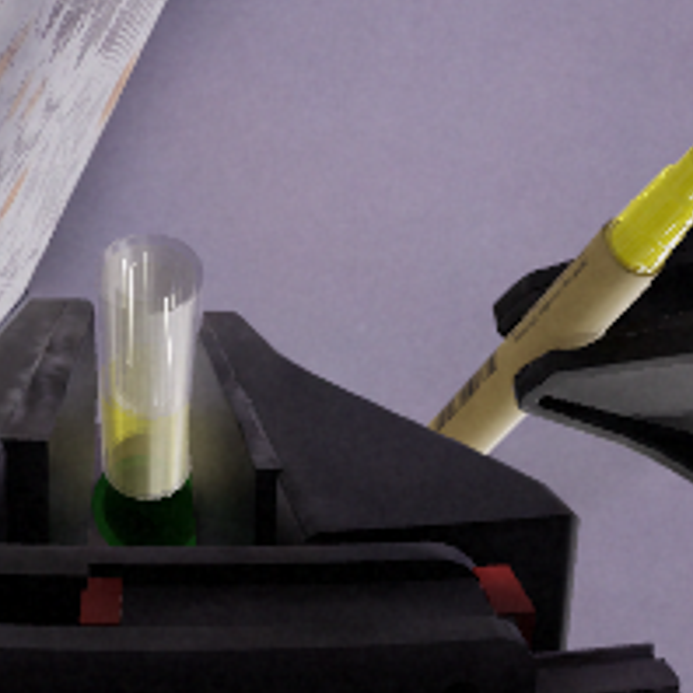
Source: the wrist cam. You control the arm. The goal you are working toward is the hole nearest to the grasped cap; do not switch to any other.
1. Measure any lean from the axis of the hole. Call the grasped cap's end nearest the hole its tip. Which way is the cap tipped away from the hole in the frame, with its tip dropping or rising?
dropping
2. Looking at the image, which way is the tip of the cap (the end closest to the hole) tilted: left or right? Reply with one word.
right
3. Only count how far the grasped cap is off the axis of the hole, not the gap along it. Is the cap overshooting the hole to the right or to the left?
left
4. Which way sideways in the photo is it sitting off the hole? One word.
left
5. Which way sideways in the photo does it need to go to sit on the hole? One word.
right
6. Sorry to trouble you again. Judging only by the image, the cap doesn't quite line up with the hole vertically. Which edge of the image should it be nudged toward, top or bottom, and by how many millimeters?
Bottom, 3 mm
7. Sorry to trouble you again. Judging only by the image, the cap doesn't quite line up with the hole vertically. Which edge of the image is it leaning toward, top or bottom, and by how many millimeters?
Top, 3 mm
